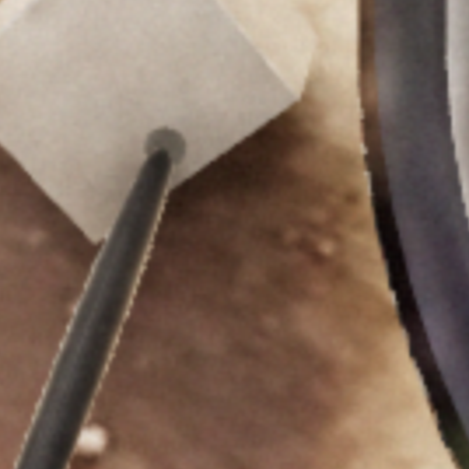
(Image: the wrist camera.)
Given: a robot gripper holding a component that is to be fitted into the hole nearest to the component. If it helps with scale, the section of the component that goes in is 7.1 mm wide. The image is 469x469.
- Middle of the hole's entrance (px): [165, 147]
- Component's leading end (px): [161, 156]
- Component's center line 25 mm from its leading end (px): [129, 238]
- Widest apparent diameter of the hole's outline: 44 px
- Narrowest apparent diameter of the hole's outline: 39 px
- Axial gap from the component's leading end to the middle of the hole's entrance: 0.2 mm
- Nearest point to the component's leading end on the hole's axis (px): [165, 148]
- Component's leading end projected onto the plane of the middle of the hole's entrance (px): [162, 155]
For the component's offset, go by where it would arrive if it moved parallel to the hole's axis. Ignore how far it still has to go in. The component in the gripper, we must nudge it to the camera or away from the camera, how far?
To the camera, 1.7 mm.
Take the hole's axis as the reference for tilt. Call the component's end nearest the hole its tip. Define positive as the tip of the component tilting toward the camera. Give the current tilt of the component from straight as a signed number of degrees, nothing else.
4
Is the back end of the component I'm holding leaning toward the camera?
No.
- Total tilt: 4 degrees
